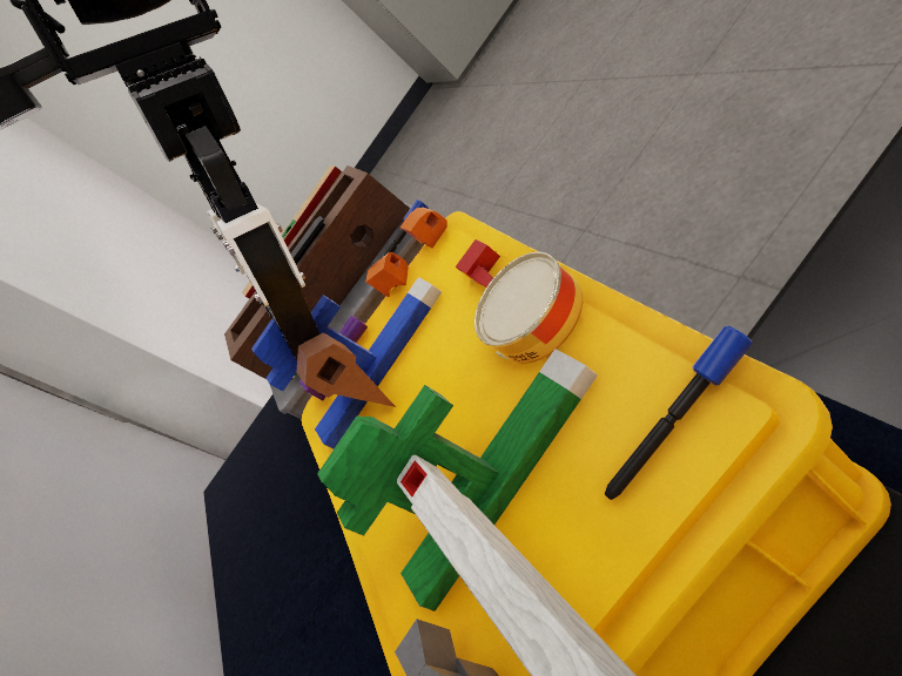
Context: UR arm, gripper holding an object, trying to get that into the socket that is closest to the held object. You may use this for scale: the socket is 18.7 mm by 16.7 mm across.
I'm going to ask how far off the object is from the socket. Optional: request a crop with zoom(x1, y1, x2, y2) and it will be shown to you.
zoom(250, 280, 540, 570)
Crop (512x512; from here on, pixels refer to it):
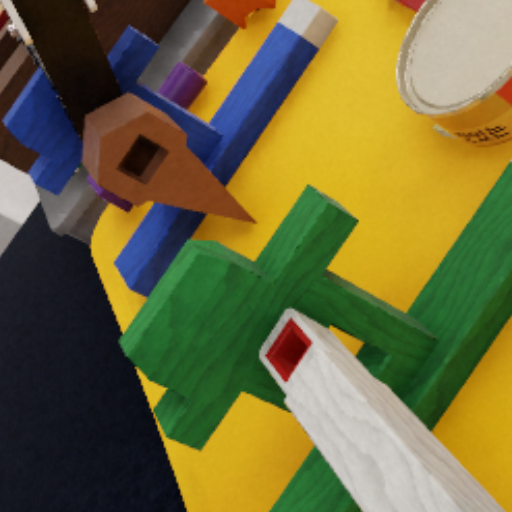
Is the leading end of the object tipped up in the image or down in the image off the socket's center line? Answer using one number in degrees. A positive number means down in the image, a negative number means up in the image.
7
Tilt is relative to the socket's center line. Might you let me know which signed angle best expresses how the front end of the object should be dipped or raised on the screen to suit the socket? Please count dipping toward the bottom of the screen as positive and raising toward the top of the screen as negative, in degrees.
-7°
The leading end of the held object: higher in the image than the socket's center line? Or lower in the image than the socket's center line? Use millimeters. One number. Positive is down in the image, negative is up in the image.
-0.2
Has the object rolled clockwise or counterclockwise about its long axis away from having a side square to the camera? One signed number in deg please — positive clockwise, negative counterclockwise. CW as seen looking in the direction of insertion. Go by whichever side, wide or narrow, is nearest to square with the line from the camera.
-18
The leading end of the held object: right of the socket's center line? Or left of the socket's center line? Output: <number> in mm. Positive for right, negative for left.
0.5
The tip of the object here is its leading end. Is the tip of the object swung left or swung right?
It's swung right.
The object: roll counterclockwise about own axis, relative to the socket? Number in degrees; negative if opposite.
-1
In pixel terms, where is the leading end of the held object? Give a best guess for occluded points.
(289, 337)
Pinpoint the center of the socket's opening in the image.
(143, 160)
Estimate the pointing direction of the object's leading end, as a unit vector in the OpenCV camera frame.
[-0.37, -0.19, 0.91]
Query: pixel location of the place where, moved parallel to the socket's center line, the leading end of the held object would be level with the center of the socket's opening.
(144, 159)
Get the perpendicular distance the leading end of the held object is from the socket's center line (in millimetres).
0.6 mm
